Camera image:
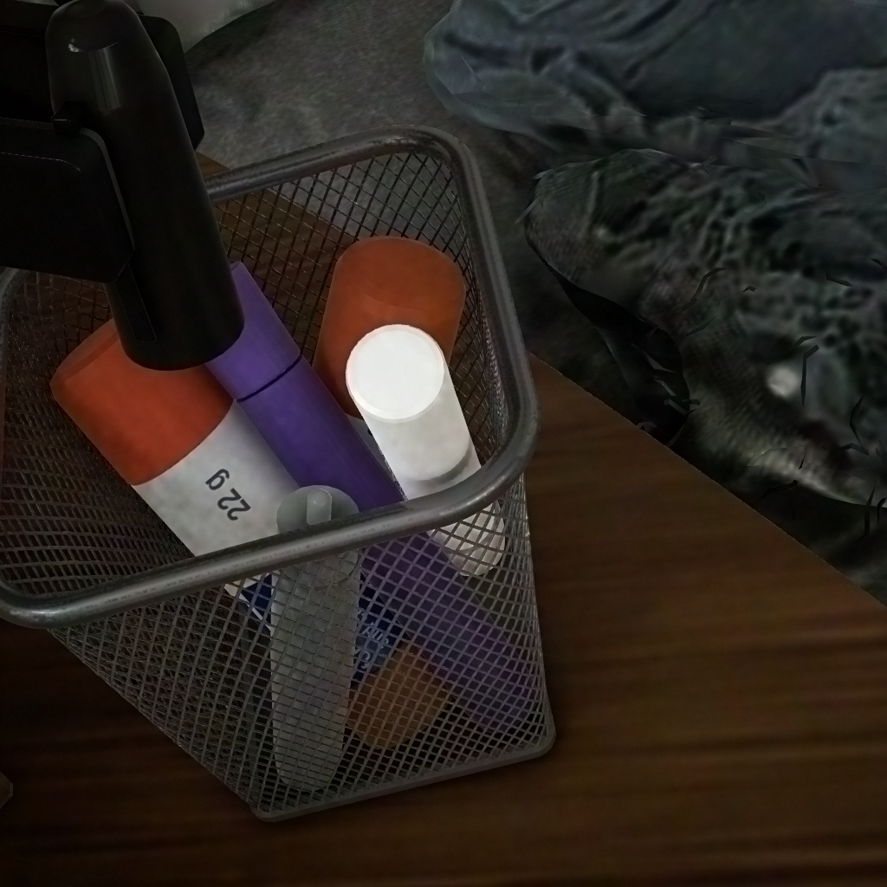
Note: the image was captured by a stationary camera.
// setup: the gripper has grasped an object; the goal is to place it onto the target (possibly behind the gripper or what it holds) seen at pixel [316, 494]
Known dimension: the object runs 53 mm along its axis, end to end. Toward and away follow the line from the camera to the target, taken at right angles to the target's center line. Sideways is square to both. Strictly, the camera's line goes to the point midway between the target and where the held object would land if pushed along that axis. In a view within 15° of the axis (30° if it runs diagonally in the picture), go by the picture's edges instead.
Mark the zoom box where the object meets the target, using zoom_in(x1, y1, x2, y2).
zoom_in(0, 140, 510, 650)
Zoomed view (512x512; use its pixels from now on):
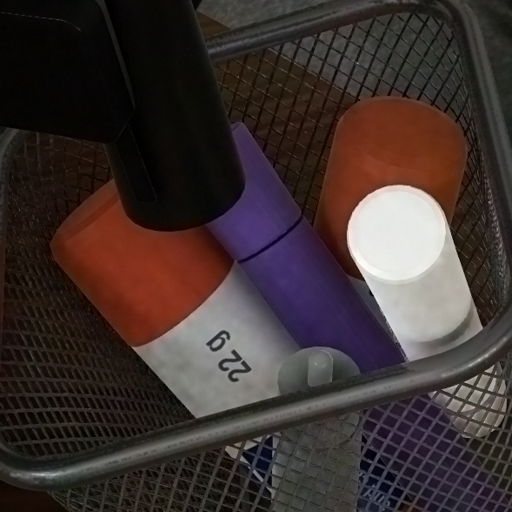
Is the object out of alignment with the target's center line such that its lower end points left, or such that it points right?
left
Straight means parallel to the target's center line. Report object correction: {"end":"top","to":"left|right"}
{"end":"top","to":"left"}
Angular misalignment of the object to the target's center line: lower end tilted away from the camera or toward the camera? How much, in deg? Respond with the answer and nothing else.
2 degrees toward
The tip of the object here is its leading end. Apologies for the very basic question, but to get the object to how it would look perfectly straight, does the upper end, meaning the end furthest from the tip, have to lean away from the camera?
No
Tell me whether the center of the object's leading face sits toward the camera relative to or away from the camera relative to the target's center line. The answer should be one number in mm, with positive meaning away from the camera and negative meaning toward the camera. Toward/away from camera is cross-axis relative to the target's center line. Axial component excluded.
4
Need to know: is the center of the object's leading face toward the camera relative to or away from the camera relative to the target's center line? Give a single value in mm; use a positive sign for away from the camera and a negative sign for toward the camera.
4
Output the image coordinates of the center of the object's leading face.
(184, 191)
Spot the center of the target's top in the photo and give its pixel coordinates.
(317, 356)
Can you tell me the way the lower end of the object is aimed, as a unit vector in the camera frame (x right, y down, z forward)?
[0.13, 0.72, 0.68]
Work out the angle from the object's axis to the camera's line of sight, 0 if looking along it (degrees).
53
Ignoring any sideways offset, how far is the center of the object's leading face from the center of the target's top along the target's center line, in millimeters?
40 mm
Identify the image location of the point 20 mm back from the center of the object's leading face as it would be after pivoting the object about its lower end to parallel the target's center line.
(131, 91)
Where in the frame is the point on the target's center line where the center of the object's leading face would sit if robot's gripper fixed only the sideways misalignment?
(233, 188)
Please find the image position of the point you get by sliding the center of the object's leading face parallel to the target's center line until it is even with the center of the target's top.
(272, 357)
